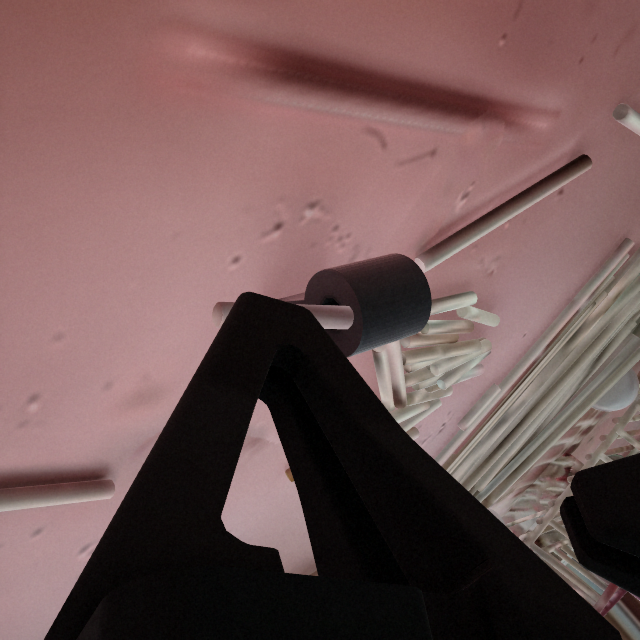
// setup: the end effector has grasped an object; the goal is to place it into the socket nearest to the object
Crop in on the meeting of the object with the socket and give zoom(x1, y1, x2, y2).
zoom(310, 260, 420, 370)
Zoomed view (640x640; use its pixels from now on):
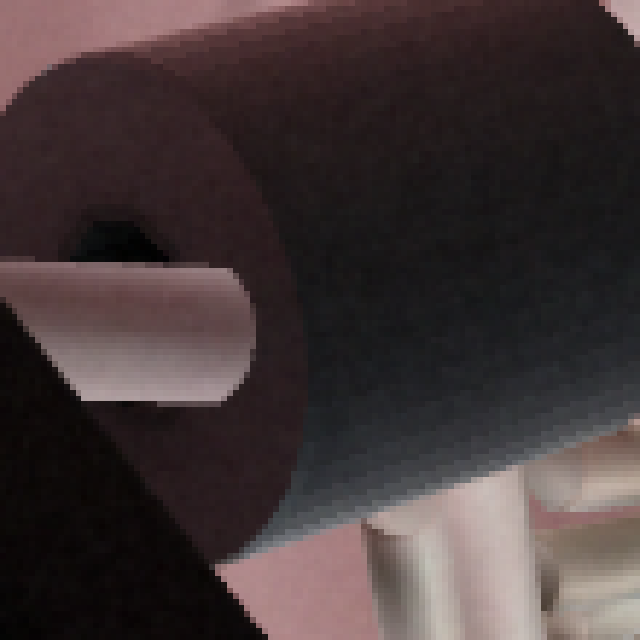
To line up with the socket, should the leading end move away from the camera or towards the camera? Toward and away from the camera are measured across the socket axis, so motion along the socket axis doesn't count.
Away
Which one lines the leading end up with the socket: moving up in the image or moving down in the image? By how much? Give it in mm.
1.6 mm up
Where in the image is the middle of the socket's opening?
(128, 317)
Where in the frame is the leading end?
(220, 334)
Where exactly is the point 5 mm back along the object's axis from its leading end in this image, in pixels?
(108, 332)
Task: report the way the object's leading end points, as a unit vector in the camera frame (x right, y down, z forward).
[0.81, 0.02, 0.58]
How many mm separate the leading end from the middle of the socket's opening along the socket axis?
2.0 mm
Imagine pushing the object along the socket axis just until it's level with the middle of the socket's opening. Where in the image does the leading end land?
(261, 322)
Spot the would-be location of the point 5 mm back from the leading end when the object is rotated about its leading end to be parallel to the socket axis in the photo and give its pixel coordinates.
(114, 366)
